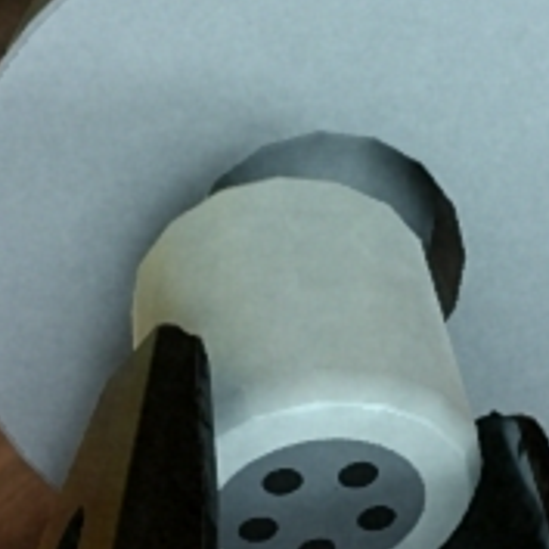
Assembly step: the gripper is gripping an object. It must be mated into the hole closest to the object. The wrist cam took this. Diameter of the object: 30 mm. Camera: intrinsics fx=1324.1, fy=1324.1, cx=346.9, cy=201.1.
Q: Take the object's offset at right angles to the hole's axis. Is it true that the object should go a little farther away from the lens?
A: Yes

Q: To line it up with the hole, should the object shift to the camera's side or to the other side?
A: the other side

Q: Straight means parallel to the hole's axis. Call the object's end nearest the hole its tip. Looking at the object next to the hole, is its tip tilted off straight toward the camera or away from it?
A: Its tip is tilted off toward the camera.

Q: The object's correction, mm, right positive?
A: 5.1 mm

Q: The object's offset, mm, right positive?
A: -5.1 mm

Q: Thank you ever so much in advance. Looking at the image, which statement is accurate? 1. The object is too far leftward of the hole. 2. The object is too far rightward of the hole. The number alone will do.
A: 1
